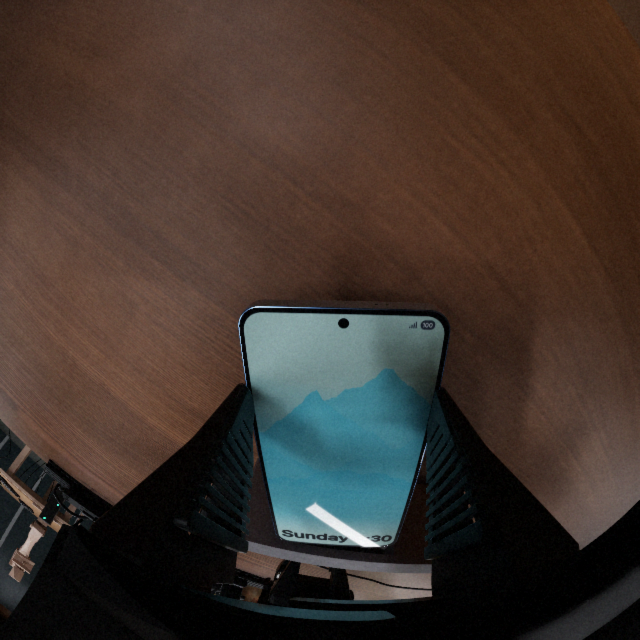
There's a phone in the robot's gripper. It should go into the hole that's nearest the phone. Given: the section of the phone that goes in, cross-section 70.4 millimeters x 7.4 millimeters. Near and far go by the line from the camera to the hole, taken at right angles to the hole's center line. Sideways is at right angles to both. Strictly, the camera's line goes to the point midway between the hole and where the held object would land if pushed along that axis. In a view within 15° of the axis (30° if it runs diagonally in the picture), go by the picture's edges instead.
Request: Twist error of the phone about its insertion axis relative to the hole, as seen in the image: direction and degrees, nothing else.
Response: counterclockwise 1.9°
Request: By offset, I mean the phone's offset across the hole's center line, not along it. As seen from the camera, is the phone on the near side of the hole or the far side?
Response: near
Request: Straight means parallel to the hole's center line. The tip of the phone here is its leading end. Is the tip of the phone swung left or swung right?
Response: It's swung right.
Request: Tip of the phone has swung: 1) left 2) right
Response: 2
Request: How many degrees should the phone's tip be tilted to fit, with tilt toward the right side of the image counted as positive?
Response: -11.8°
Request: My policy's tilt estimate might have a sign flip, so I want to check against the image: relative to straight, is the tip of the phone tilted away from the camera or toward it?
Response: The tip is tilted toward the camera.
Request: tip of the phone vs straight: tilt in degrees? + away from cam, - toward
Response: -5.3°
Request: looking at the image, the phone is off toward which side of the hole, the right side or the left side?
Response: the left side
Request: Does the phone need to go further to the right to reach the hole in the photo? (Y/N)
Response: Y
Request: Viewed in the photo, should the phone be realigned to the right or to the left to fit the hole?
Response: Right
